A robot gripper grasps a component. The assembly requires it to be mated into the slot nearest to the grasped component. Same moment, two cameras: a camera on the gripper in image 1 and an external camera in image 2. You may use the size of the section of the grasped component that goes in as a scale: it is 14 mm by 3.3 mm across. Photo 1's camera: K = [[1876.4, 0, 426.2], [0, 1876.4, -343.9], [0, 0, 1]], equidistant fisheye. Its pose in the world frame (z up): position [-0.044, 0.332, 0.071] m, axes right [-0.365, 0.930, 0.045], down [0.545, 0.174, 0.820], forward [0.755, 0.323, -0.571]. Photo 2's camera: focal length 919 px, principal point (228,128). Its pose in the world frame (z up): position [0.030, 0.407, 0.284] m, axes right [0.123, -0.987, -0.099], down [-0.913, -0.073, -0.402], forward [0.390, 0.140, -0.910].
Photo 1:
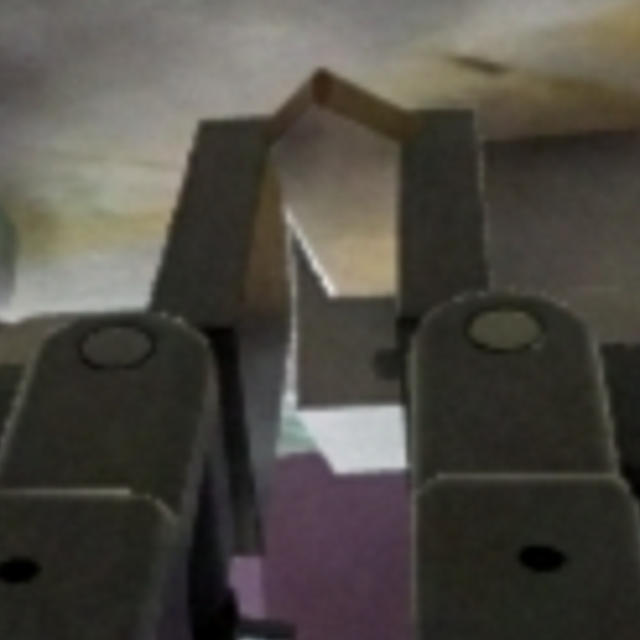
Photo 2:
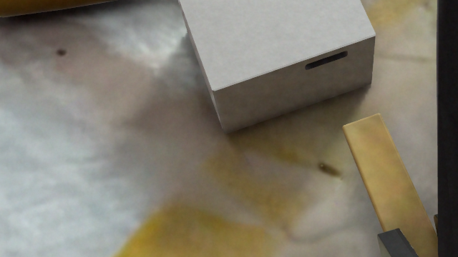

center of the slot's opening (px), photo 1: (431,362)
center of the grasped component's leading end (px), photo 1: (387,281)
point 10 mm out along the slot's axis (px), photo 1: (425,344)
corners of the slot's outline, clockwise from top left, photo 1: (371,350), (489,342), (491,374), (372,381)
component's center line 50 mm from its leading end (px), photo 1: (347,168)
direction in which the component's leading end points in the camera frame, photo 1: [0.05, 0.51, 0.86]
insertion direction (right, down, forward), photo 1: [0.07, 0.57, 0.82]
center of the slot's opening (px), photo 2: (326,60)
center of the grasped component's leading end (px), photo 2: (360,120)
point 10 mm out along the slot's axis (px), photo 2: (337,85)
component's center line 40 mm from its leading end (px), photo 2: (408,229)
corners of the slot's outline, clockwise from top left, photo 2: (304,64), (347,50), (347,56), (305,70)
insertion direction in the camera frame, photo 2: [-0.31, -0.86, 0.41]
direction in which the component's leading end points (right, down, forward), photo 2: [-0.29, -0.83, 0.47]
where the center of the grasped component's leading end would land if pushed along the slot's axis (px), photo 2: (336,63)
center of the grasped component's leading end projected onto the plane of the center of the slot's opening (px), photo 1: (402,328)
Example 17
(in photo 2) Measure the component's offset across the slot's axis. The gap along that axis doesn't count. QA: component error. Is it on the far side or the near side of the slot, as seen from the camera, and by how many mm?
Far side, 5.3 mm
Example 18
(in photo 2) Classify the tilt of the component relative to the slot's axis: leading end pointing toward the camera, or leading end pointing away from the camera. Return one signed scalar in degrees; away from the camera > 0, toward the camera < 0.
+4
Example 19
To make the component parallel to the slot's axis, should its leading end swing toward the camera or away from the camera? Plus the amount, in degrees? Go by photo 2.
toward, 4°
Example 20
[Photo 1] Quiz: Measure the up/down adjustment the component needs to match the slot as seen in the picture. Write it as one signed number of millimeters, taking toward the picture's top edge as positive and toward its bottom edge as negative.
-4.6 mm
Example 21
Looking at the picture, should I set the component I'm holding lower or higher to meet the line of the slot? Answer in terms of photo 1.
lower
